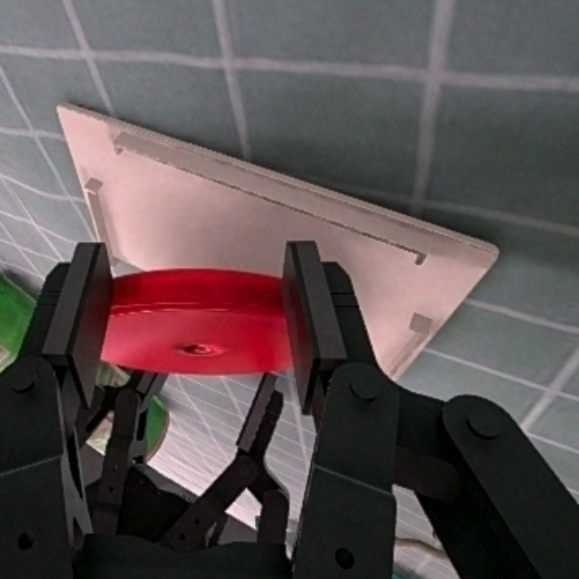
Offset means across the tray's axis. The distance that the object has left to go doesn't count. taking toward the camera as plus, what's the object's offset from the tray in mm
-7.8 mm
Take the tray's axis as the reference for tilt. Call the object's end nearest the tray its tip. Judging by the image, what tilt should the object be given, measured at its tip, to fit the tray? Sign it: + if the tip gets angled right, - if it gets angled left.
27°
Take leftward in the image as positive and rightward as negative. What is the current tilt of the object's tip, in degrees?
27°
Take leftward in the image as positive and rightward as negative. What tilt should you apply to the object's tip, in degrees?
-27°
